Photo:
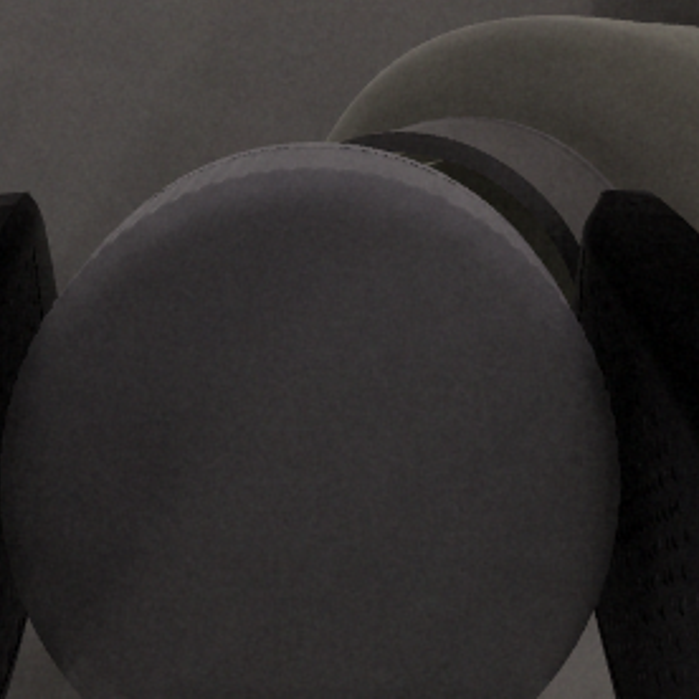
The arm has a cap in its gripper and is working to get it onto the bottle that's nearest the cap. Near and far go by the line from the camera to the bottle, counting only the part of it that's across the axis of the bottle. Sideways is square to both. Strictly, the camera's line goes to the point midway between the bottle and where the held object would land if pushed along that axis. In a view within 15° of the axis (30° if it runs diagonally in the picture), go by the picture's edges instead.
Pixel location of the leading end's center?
(315, 416)
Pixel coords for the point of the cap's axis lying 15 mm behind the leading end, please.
(310, 475)
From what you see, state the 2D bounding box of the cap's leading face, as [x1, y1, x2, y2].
[42, 142, 588, 692]
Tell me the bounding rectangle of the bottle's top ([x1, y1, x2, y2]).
[219, 132, 607, 549]
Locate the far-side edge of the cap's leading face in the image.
(80, 557)
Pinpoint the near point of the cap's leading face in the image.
(549, 274)
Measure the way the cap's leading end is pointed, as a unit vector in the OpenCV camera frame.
[0.00, 0.03, 1.00]
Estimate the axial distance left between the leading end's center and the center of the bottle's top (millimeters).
16.8 mm
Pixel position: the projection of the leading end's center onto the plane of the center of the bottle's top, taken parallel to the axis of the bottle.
(397, 371)
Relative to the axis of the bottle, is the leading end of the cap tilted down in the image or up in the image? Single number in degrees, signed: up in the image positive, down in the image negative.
11.2
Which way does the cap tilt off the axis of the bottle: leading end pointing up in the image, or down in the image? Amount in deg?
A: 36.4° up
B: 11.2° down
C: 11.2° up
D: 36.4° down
C
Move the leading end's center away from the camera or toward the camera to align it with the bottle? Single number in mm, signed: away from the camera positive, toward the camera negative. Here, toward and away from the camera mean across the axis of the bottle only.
-1.8
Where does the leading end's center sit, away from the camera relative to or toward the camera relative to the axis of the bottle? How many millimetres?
Away, 1.8 mm
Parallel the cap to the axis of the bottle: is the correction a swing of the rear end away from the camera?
Yes
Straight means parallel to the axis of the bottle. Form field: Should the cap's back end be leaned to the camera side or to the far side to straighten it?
The back end should be leaned 19.1° to the far side.
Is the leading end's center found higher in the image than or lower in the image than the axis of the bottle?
Lower
